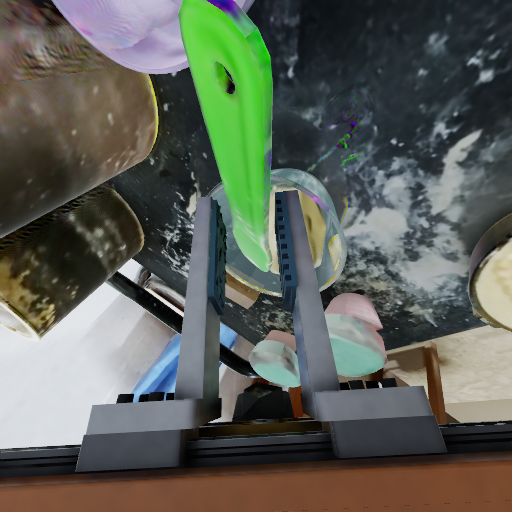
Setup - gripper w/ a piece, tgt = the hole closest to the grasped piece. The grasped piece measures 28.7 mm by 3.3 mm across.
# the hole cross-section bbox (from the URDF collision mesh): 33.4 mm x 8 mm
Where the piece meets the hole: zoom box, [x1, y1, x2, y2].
[190, 160, 350, 320]
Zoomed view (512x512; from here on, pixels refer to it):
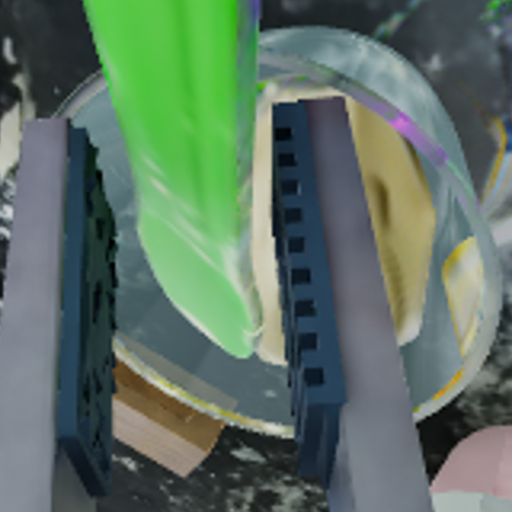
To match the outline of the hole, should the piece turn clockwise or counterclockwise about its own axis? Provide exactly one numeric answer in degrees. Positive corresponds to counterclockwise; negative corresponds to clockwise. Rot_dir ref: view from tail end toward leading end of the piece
+12
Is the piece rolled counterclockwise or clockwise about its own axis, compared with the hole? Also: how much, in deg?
Clockwise, 12°
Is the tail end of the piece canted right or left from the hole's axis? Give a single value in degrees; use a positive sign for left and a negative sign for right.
+10
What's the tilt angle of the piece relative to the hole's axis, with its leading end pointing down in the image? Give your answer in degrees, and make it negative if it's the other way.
-2
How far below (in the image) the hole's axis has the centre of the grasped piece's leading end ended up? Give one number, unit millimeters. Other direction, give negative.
-1.3
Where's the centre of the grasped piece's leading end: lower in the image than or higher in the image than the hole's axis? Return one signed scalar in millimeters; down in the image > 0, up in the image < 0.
-1.3
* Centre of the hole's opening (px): [144, 380]
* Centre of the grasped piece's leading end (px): [207, 327]
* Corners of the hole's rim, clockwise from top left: [100, 338], [203, 398], [188, 422], [85, 361]
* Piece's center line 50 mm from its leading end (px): [195, 252]
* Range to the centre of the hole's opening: 22.9 cm
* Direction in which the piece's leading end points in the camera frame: [0.03, 0.27, 0.96]
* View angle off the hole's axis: 13°
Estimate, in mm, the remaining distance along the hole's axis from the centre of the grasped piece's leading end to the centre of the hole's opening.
Can't tell exactly from nearly end-on: roughly 37 to 61 mm. A side view would help.
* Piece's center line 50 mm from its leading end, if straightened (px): [248, 243]
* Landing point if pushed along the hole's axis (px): [182, 376]
